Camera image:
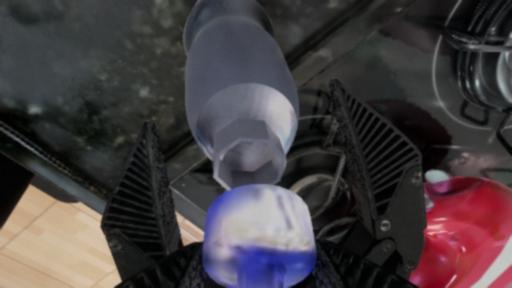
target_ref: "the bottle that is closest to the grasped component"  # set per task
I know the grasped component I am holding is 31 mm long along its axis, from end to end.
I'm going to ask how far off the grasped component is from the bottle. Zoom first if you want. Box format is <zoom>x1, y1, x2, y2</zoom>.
<zoom>140, 78, 350, 288</zoom>
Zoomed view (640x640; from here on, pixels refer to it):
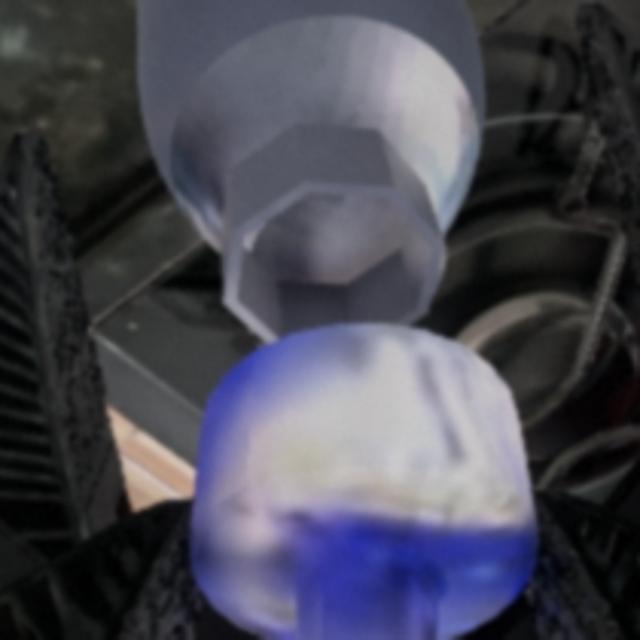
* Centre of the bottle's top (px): [334, 274]
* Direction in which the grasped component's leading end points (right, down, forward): [-0.02, -0.63, 0.77]
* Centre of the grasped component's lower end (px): [359, 429]
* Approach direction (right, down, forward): [-0.12, -0.55, 0.83]
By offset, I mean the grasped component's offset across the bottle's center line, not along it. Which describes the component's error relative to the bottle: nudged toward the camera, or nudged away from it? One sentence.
It's nudged away from the camera.
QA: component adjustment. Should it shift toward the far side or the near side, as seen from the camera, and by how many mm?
Near side, 3.9 mm
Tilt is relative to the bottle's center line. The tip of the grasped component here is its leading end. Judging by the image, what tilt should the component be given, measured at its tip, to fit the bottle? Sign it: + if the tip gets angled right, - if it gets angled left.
-6°
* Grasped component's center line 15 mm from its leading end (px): [364, 570]
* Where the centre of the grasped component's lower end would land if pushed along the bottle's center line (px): [337, 302]
